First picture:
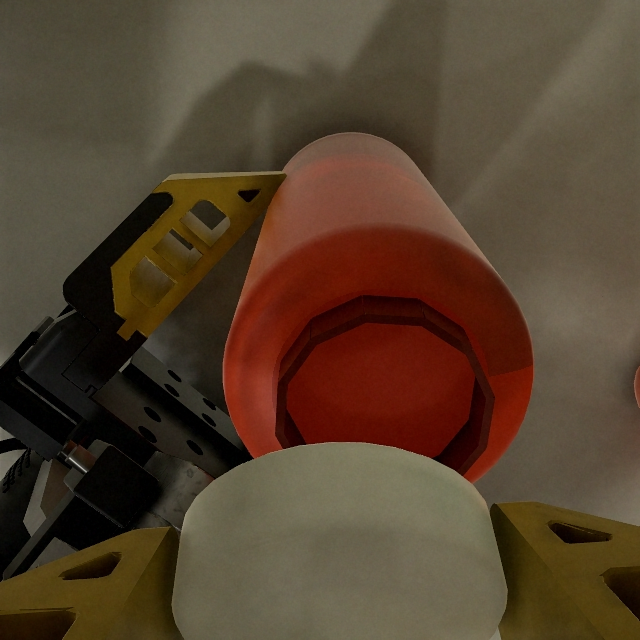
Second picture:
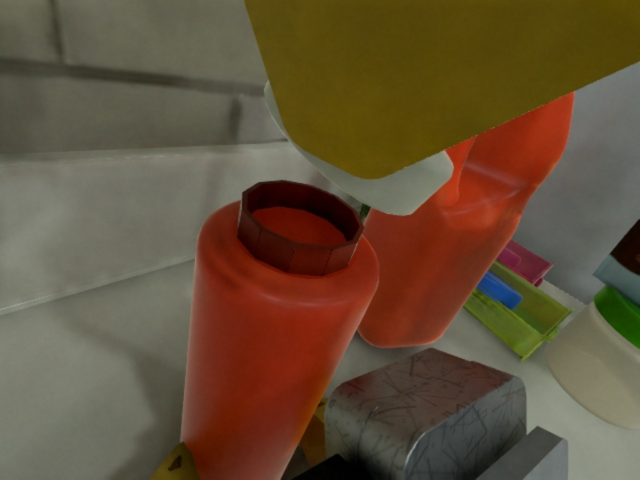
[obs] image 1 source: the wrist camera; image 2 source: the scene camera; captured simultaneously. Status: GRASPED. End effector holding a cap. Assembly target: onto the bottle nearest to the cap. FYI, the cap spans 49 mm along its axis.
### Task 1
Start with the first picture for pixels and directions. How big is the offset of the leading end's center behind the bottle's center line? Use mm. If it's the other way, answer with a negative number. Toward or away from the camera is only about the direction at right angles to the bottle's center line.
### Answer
+5.4
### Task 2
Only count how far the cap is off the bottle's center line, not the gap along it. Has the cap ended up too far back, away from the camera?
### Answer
Yes
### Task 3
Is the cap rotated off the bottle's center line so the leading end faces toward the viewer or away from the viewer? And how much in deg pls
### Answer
20.6° toward
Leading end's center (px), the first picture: [336, 534]
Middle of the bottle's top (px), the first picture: [383, 415]
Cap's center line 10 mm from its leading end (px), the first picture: [339, 606]
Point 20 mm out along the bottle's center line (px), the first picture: [394, 487]
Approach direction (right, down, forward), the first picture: [0.01, -0.35, 0.94]
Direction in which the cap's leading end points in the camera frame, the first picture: [-0.02, -0.66, 0.75]
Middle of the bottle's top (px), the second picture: [304, 210]
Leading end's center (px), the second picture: [343, 149]
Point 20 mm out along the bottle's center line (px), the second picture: [323, 139]
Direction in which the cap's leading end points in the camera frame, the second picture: [-0.58, 0.63, 0.51]
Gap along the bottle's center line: 21.8 mm
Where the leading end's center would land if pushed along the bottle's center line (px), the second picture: [317, 230]
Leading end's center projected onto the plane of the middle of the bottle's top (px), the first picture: [334, 450]
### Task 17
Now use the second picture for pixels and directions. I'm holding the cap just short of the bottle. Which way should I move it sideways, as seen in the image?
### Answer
Left.
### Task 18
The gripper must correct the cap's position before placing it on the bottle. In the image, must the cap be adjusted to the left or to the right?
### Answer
To the left
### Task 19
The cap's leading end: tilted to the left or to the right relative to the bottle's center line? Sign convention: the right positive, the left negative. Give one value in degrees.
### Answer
-20.5
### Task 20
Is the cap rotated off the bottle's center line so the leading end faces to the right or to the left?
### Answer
Left
